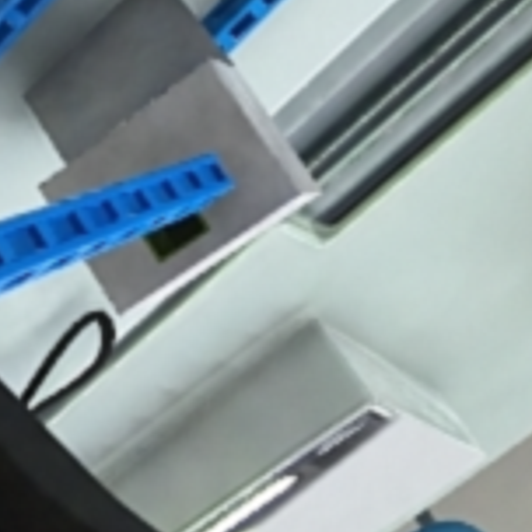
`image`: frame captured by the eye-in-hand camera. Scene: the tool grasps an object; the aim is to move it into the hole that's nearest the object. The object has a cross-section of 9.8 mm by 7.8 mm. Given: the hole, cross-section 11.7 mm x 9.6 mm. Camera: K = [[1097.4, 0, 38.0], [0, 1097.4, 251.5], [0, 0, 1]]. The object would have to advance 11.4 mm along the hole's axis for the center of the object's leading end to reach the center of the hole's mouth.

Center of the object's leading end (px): [205, 181]
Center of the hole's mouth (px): [170, 225]
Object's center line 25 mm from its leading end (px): [153, 201]
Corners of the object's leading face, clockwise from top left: [175, 178], [213, 151], [235, 184], [197, 211]
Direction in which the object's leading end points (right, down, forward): [0.50, -0.19, 0.84]
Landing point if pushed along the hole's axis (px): [219, 180]
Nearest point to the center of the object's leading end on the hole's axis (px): [154, 227]
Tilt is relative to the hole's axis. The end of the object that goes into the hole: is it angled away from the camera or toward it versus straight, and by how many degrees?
Toward the camera, 8°
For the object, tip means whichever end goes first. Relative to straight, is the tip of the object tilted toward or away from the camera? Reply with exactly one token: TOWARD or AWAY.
TOWARD
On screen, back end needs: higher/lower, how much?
Higher, 6°
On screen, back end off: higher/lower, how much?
Lower, 6°
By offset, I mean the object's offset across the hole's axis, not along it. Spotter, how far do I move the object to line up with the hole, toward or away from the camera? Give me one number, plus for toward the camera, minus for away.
-11.5 mm
